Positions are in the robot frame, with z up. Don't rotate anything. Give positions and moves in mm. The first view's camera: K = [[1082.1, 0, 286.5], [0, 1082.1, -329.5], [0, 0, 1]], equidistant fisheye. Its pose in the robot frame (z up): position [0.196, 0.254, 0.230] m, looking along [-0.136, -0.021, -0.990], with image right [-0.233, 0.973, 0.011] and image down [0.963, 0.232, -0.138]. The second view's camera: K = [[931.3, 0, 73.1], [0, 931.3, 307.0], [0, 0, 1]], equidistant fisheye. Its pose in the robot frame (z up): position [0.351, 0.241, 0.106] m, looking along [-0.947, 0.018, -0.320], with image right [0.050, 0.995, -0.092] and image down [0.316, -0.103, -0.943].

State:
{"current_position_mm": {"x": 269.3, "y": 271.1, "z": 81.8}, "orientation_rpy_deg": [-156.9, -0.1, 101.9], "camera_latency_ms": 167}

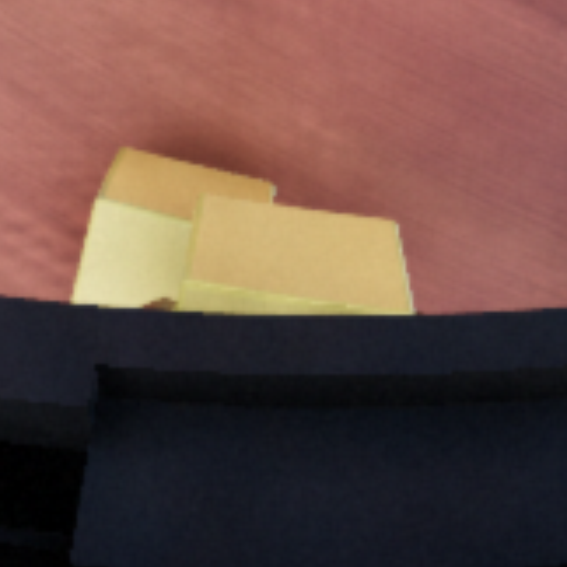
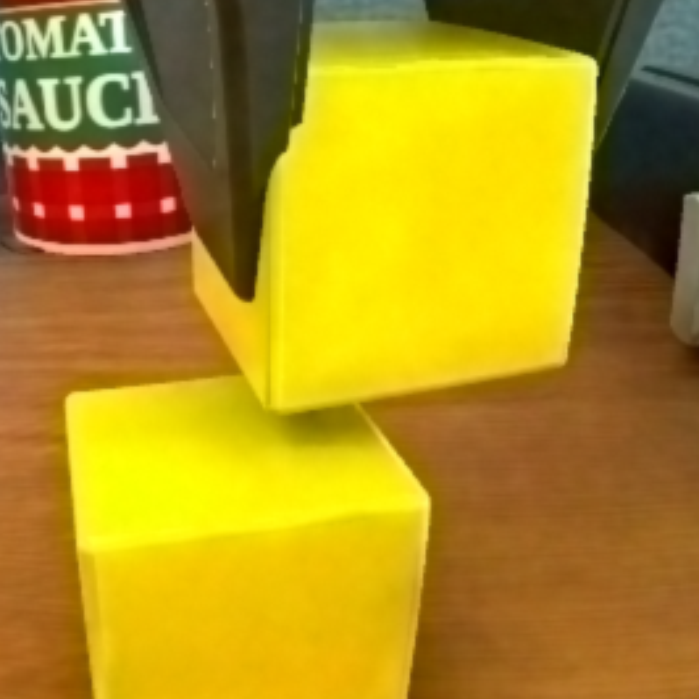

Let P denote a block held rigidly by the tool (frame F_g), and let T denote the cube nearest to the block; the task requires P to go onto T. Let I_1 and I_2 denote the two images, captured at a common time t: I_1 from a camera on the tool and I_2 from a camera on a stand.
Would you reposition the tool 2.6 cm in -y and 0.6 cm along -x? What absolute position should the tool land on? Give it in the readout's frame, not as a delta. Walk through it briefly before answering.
Now at {"x": 269.3, "y": 271.1, "z": 81.8}
Move by {"x": -6.0, "y": -26.0, "z": 0.0}
x: 269.3 - 6.0 = 263.3
y: 271.1 - 26.0 = 245.1
z: 81.8 + 0.0 = 81.8
=> {"x": 263.3, "y": 245.1, "z": 81.8}
